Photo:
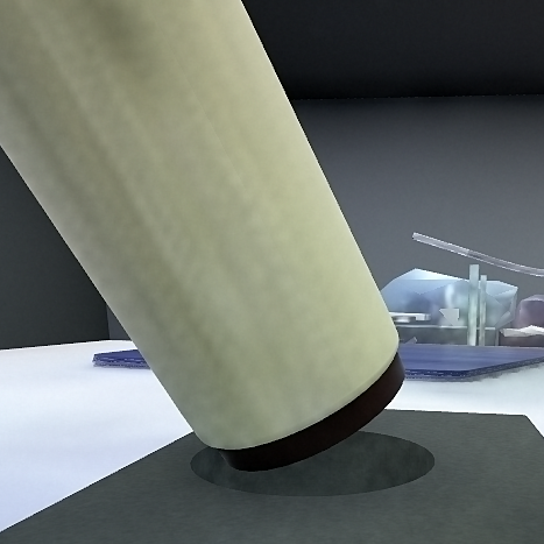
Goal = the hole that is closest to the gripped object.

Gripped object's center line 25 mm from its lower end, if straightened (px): [311, 273]
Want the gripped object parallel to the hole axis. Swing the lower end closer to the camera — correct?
Yes
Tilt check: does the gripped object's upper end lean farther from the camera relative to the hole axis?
No
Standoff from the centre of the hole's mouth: 10 mm
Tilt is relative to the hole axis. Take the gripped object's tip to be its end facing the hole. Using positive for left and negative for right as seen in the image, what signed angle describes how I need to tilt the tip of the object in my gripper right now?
26°
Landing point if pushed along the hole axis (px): [313, 455]
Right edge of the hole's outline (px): [432, 454]
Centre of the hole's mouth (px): [316, 455]
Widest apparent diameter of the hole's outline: 244 px
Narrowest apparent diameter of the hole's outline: 67 px
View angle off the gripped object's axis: 68 deg
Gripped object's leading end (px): [313, 407]
